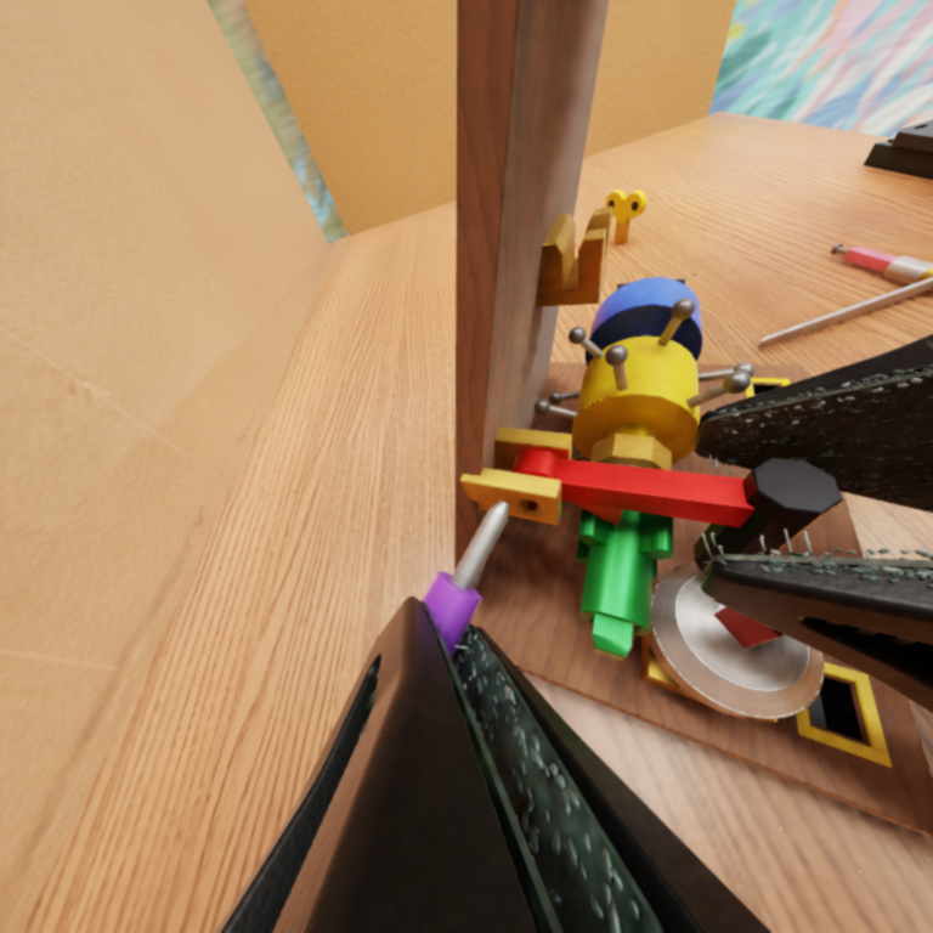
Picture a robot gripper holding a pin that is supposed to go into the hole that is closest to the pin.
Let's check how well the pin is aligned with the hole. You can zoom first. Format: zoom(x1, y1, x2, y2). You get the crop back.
zoom(410, 420, 590, 600)
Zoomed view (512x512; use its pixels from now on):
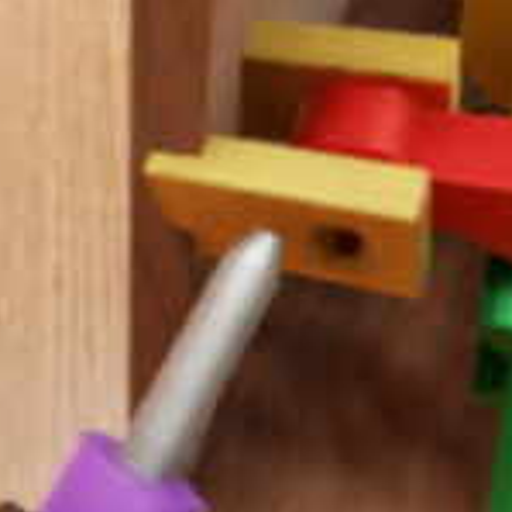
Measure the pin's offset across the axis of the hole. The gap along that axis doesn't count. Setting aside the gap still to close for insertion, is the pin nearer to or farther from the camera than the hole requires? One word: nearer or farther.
nearer
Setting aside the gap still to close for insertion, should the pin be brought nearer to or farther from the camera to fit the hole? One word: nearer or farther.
farther
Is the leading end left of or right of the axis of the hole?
left
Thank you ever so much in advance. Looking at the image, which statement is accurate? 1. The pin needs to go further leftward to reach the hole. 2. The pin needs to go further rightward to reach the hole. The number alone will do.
2
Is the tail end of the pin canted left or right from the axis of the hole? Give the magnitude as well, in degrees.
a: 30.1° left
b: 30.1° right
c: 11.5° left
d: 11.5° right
c
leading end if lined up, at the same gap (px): (332, 271)
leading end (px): (270, 233)
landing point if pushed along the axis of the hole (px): (278, 210)
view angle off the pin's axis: 84.9°
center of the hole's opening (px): (338, 248)
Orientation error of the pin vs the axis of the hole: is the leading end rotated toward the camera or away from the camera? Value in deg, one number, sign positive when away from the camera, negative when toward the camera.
-21.2
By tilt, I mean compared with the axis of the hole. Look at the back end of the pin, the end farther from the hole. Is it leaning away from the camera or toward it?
Away
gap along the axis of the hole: 3 mm
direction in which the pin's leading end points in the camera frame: [0.49, -0.86, 0.13]
